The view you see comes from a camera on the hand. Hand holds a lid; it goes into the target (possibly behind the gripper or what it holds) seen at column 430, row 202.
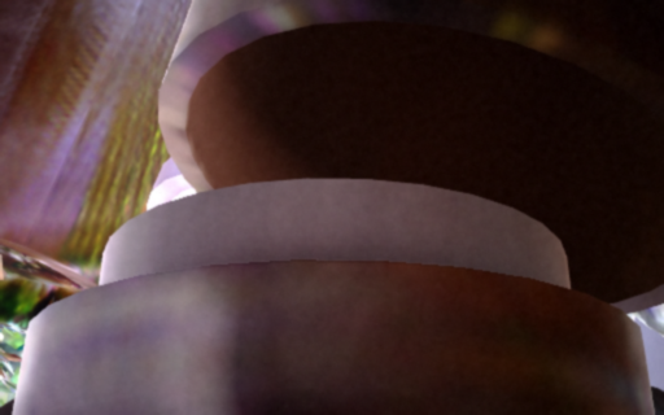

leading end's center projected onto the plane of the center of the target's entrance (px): (352, 216)

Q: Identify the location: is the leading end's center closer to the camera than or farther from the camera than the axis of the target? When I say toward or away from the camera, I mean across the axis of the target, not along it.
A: farther

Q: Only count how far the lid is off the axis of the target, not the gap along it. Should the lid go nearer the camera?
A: Yes

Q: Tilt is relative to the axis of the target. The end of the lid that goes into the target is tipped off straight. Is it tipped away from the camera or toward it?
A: toward

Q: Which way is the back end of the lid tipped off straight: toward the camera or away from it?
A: The back end is tipped away from the camera.

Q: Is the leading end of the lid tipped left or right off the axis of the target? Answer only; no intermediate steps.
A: left

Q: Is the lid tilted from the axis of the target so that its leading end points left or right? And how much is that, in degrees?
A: left, 15 degrees
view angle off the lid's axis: 71 degrees
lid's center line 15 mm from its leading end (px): (333, 380)
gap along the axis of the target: 0.0106 m
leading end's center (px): (334, 278)

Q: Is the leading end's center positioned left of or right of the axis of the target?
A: left
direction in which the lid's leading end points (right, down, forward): [0.01, -0.91, 0.41]
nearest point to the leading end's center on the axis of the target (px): (414, 269)
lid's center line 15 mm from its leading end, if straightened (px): (306, 375)
